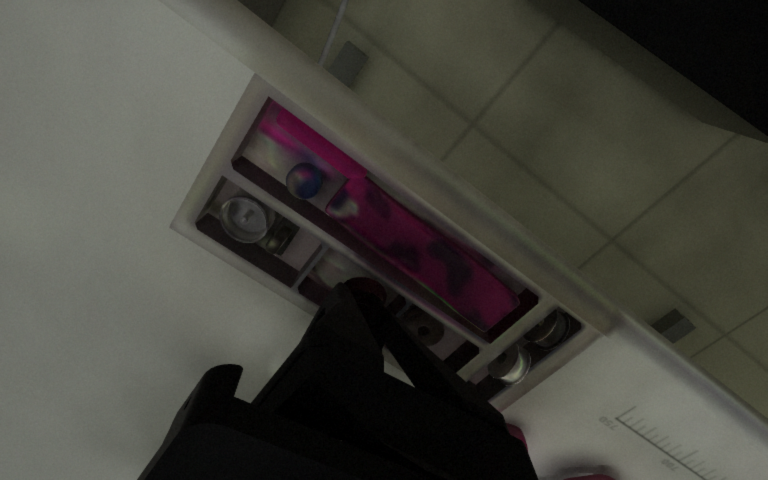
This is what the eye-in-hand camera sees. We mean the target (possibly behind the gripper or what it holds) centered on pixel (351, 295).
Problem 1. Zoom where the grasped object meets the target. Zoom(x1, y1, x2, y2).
zoom(240, 150, 500, 410)
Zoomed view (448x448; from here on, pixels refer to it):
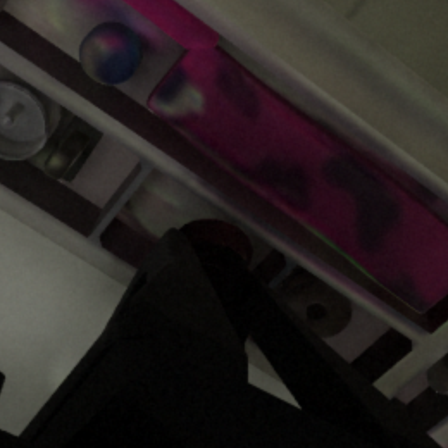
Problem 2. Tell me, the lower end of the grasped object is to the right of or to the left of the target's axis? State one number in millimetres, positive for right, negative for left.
+4.9
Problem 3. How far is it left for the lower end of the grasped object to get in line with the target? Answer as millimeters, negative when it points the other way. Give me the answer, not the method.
+4.9
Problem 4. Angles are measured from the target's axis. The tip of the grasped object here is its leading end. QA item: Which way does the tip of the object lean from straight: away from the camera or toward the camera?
The tip leans 11° toward the camera.
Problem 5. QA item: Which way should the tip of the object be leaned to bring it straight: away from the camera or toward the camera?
The tip should be leaned 11° away from the camera.
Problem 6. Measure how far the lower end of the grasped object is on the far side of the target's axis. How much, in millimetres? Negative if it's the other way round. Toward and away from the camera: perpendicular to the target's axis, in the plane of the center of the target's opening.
-5.9
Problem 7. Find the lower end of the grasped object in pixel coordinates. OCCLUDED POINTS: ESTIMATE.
[212, 248]
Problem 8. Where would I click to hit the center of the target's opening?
[192, 251]
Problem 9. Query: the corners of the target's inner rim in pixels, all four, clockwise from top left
[153, 166], [292, 260], [227, 326], [93, 242]
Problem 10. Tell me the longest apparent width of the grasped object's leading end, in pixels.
81 px
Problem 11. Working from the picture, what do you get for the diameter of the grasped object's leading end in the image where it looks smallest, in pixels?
57 px
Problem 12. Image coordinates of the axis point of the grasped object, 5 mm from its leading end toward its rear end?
[210, 262]
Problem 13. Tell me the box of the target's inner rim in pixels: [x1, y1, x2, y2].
[93, 166, 292, 326]
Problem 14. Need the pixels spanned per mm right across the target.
3.8
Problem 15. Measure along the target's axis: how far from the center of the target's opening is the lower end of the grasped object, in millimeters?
5.3 mm
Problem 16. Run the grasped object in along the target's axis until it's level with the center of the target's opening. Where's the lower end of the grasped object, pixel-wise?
[214, 236]
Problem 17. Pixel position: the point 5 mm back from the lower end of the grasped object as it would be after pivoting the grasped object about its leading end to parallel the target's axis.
[210, 259]
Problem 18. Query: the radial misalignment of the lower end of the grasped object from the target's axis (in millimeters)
7.7 mm
